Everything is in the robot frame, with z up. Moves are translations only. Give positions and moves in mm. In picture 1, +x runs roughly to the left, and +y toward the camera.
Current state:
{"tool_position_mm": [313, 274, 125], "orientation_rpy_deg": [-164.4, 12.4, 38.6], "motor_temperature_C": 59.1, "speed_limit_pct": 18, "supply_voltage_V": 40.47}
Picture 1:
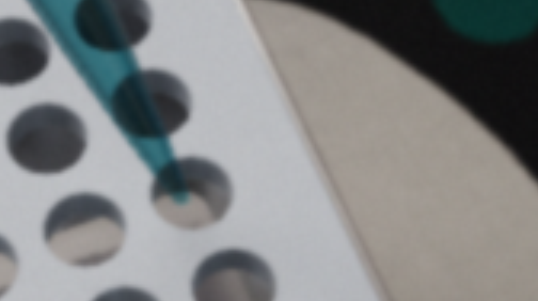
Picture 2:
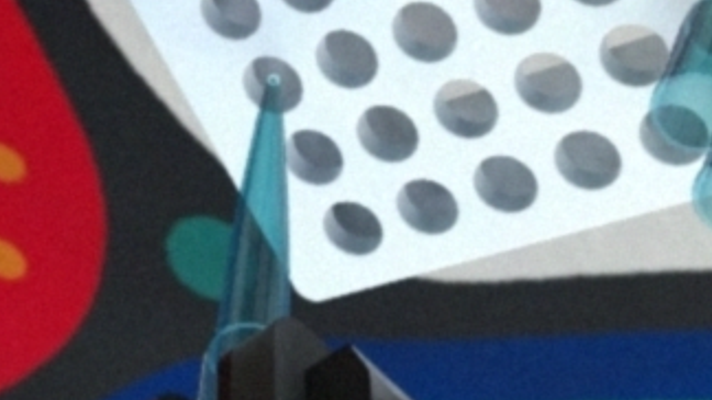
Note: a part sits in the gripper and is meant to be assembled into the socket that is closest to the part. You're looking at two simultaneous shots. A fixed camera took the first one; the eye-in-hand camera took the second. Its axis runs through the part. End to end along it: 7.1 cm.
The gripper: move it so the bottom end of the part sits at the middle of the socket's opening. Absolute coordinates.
[312, 273, 124]
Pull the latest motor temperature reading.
59.1 C
